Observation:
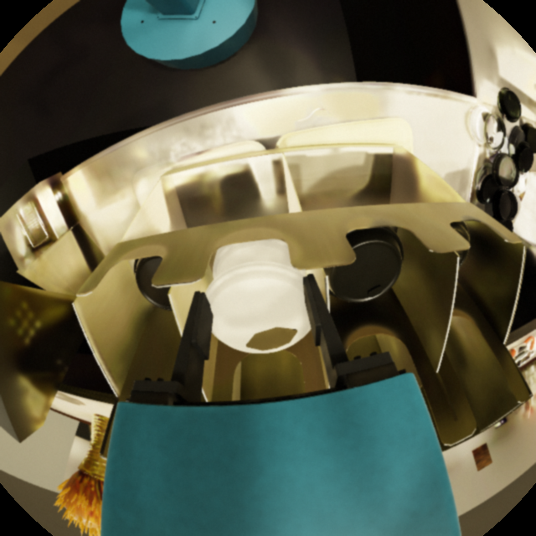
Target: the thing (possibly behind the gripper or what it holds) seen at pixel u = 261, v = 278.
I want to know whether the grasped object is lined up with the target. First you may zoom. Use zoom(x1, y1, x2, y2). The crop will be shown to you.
zoom(170, 200, 350, 380)
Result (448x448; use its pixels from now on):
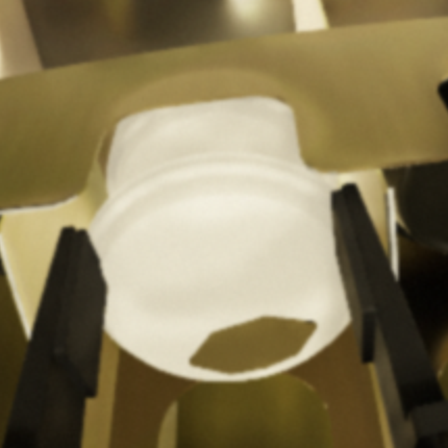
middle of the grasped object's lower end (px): (225, 276)
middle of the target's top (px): (227, 195)
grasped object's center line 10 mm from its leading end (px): (226, 298)
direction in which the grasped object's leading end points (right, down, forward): [-0.05, -0.52, 0.85]
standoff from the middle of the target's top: 41.6 mm
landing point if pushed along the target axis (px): (226, 195)
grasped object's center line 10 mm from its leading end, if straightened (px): (225, 300)

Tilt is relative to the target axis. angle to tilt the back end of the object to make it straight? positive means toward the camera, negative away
-4°
